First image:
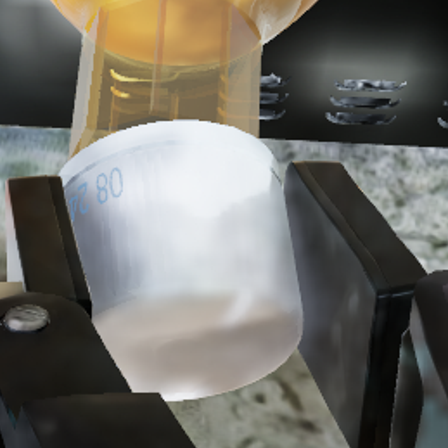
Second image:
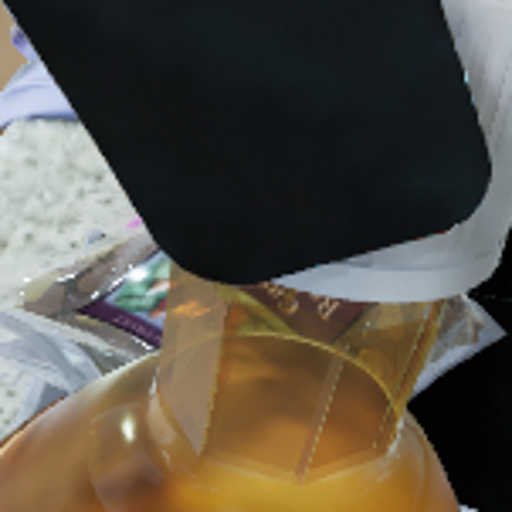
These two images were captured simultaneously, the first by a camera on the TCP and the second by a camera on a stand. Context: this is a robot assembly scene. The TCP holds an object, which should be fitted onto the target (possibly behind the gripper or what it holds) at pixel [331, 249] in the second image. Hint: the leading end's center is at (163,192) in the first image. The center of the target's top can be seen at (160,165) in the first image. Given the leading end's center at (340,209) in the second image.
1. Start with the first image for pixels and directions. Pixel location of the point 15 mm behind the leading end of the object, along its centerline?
(176,286)

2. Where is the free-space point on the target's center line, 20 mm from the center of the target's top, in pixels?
(152,294)

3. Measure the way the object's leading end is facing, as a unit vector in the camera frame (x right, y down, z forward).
[-0.01, -0.81, 0.59]

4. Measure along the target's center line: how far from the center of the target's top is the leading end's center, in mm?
4 mm

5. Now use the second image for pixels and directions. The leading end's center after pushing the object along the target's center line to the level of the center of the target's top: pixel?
(330,245)

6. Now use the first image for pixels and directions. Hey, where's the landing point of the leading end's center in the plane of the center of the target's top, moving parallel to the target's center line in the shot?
(165,165)

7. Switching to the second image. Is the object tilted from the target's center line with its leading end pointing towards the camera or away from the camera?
towards

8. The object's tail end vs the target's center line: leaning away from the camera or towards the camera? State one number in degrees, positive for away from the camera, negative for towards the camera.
+8

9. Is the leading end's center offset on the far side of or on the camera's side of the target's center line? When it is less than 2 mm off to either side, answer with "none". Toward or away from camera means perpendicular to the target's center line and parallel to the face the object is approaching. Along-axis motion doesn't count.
none

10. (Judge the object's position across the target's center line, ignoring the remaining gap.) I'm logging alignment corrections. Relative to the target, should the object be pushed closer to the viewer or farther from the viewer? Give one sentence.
It should be pushed closer to the viewer.

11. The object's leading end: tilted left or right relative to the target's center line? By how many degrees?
5° right

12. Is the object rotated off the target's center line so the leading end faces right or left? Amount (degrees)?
5° right
